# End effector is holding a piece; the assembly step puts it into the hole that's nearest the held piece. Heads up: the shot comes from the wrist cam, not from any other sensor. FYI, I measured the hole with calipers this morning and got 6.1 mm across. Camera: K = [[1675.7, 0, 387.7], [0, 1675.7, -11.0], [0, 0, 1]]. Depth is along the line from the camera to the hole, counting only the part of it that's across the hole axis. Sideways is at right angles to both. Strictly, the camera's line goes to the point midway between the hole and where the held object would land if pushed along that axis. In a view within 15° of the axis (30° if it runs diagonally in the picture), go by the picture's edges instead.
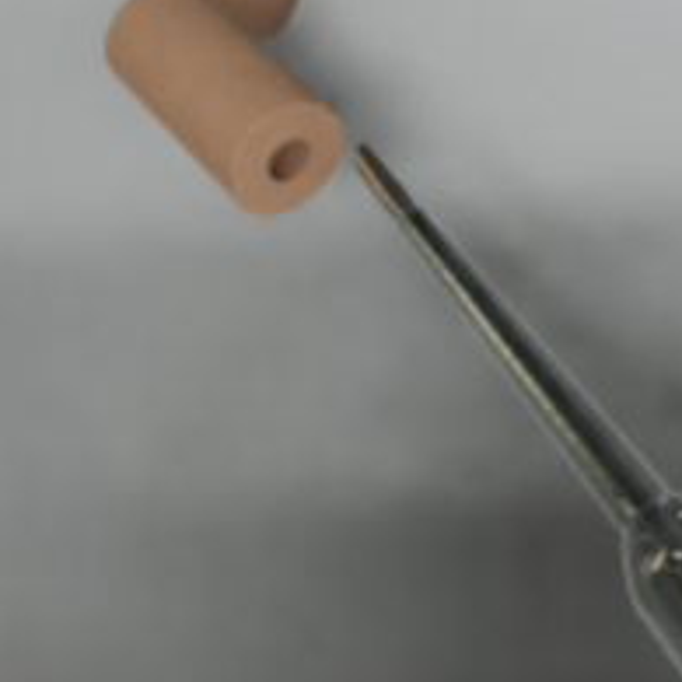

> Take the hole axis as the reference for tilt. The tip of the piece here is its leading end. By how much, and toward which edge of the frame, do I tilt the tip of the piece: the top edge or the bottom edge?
7° toward the bottom edge
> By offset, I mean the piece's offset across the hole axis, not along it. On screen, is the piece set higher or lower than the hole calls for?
higher
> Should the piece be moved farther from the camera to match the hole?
No
